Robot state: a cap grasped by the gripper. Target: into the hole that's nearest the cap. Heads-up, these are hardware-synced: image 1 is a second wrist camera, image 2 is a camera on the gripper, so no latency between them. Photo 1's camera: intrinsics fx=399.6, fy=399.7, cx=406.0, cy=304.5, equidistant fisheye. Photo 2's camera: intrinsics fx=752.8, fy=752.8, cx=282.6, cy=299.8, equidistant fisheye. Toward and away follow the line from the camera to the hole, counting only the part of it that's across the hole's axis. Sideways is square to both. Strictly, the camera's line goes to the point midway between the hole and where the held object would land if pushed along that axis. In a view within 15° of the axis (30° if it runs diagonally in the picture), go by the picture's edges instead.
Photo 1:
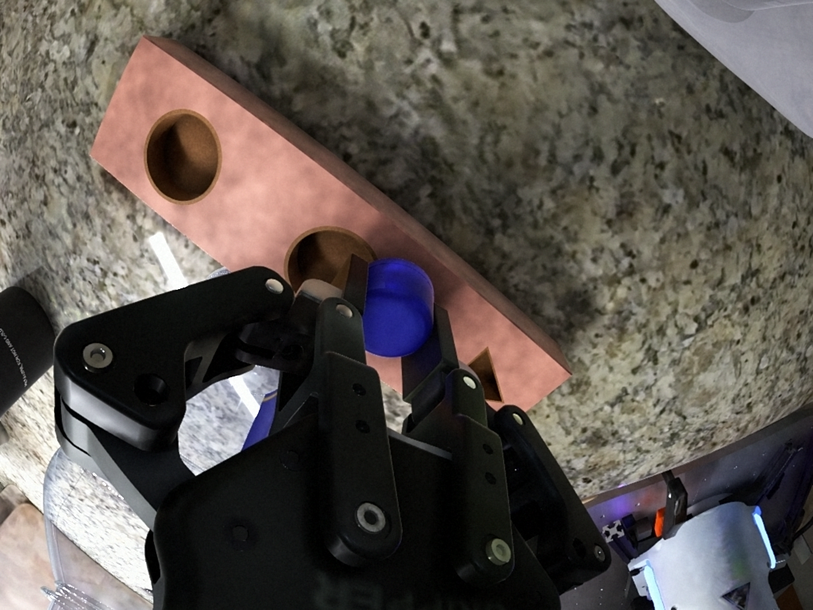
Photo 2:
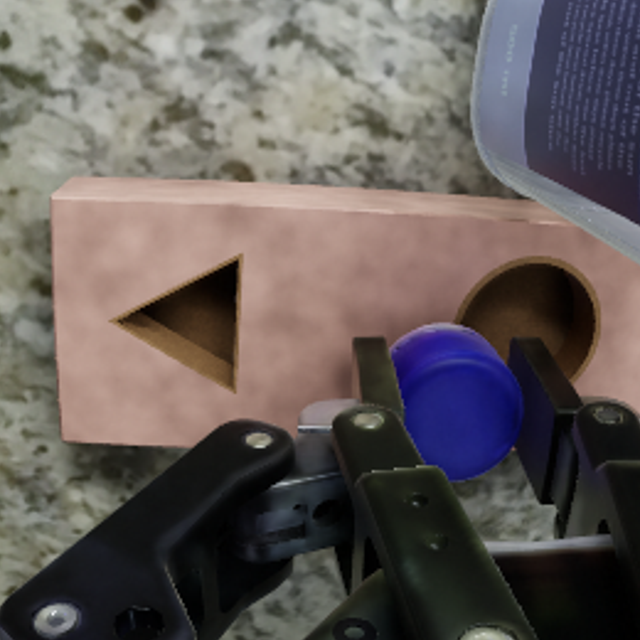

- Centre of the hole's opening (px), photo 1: (331, 274)
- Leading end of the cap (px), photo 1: (392, 293)
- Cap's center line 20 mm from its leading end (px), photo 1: (388, 325)
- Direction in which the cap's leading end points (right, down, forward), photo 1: [0.05, -0.56, 0.83]
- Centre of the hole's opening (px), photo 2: (528, 335)
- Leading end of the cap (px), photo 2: (439, 386)
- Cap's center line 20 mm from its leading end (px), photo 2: (457, 420)
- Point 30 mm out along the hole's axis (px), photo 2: (579, 389)
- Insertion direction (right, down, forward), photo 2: [-0.07, -0.33, 0.94]
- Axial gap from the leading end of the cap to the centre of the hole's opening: 4.6 mm
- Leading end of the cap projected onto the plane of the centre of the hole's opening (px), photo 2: (434, 378)
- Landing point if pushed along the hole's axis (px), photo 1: (393, 288)
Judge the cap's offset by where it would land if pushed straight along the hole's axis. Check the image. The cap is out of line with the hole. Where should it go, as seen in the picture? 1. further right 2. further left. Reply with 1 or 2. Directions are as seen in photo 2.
1
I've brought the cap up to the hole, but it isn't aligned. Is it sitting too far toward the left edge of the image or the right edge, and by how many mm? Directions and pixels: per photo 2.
The left edge, 24.3 mm
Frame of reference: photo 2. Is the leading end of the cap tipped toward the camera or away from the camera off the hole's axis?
Away
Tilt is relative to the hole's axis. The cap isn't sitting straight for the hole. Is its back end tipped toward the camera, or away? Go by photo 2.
Toward
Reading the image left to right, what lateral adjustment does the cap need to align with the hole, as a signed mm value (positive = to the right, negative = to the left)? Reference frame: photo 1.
-24.9 mm
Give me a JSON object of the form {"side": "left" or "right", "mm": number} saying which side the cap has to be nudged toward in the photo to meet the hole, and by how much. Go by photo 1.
{"side": "left", "mm": 24.9}
